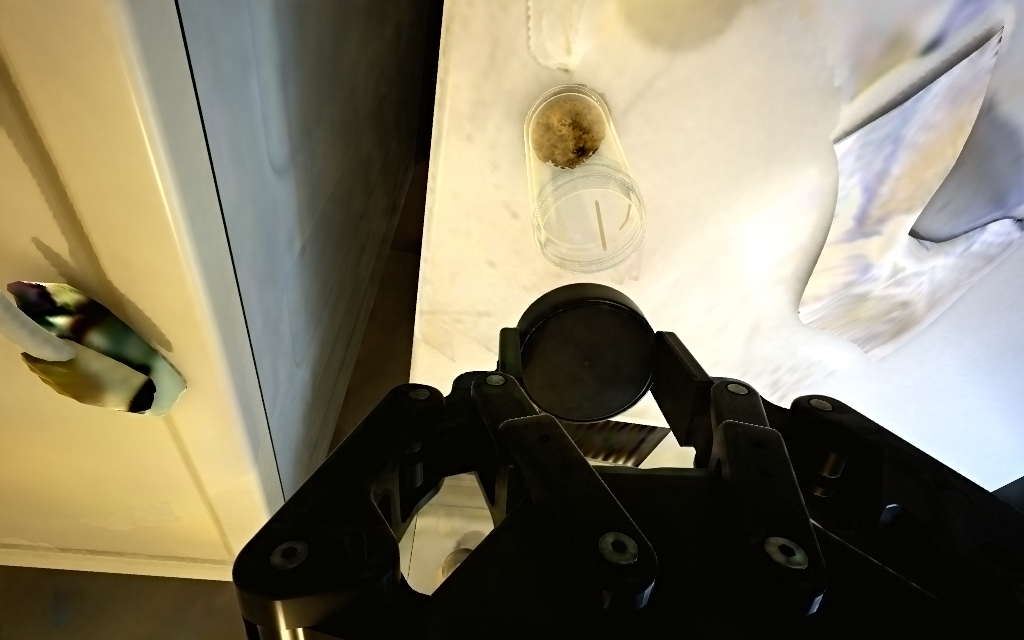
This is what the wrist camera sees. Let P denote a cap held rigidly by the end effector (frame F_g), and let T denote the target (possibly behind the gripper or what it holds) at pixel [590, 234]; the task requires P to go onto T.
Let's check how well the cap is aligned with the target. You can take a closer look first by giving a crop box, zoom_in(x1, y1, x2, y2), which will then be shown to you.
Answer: zoom_in(430, 150, 810, 530)
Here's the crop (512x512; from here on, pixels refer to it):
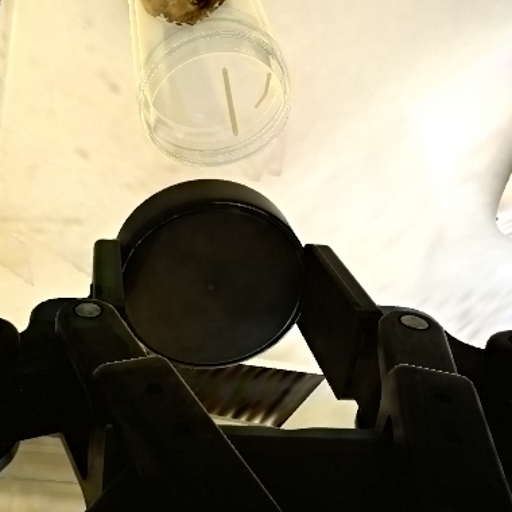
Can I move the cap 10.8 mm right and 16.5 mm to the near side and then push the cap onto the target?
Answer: Not yet. Tilt the cap's rear end 5 degrees left and 18 degrees to the far side, pivoting on its leading end. Then make that move, and slide it straight on.
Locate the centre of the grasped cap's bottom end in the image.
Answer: [203, 263]
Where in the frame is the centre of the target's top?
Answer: [216, 114]
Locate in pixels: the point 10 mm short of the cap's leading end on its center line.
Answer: [208, 282]
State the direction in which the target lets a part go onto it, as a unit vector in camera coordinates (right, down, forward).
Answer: [0.00, -0.70, 0.71]
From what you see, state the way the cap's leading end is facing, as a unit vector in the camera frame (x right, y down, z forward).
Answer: [-0.01, -0.43, 0.90]
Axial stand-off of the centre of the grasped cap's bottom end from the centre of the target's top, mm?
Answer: 43.9 mm
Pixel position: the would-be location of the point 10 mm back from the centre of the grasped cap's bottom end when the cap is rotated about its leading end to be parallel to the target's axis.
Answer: [207, 292]
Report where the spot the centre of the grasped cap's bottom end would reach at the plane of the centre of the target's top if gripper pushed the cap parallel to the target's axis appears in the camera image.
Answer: [189, 162]
